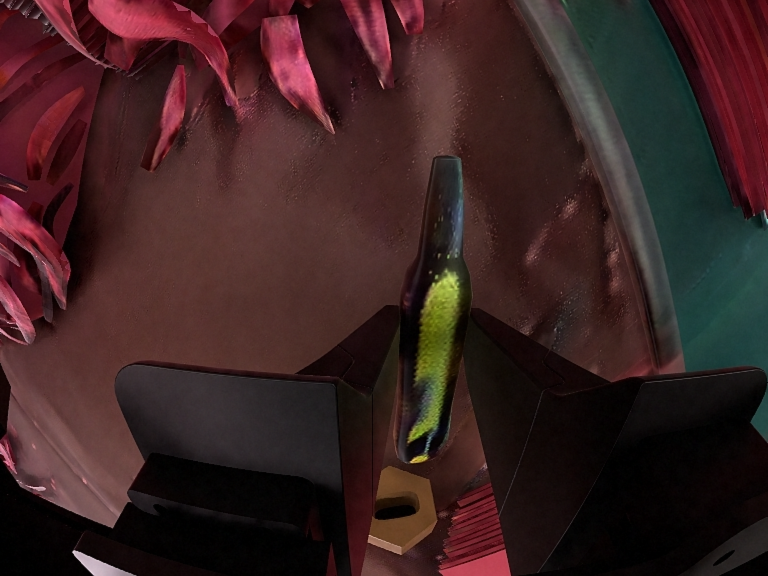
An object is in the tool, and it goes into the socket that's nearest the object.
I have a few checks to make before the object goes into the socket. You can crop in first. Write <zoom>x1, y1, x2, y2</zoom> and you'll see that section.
<zoom>300, 250, 600, 550</zoom>
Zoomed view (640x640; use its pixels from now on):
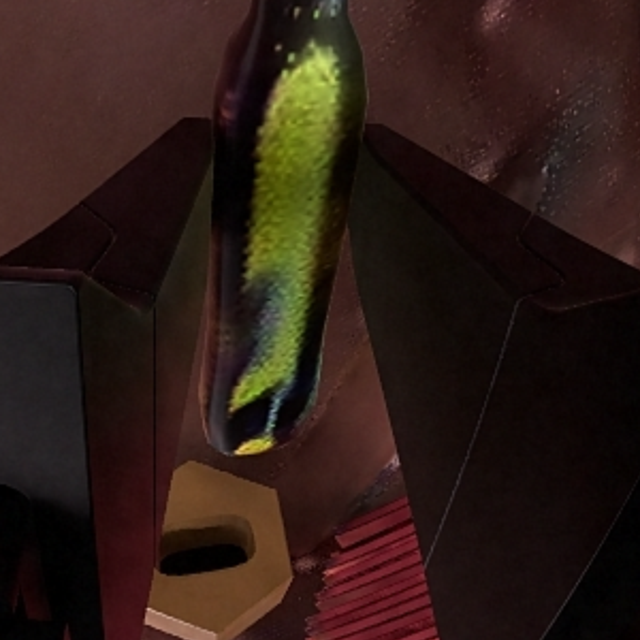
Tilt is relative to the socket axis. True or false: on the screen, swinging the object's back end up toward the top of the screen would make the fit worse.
True
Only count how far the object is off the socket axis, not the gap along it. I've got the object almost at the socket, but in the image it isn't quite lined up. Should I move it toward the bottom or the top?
bottom
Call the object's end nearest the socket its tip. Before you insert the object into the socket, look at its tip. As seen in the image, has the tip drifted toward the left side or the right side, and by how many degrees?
The left side, 3 degrees
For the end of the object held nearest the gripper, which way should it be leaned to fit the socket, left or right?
left
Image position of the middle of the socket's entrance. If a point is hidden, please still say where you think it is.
[202, 544]
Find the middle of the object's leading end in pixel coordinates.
[251, 443]
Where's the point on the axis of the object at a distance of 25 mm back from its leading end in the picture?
[262, 360]
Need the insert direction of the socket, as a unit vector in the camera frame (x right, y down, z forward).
[0.04, 0.69, 0.72]
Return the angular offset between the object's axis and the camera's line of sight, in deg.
33
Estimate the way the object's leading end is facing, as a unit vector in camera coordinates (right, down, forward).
[-0.01, 0.84, 0.54]
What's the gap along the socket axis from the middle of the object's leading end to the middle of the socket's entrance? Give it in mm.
Can't tell exactly from nearly end-on: roughly 20 to 39 mm. A side view would settle it.
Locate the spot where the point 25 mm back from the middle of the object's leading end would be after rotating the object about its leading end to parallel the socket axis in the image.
[256, 392]
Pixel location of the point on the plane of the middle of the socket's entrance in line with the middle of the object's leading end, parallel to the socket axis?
[247, 479]
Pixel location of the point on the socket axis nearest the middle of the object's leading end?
[200, 518]
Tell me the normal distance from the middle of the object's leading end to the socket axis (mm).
17
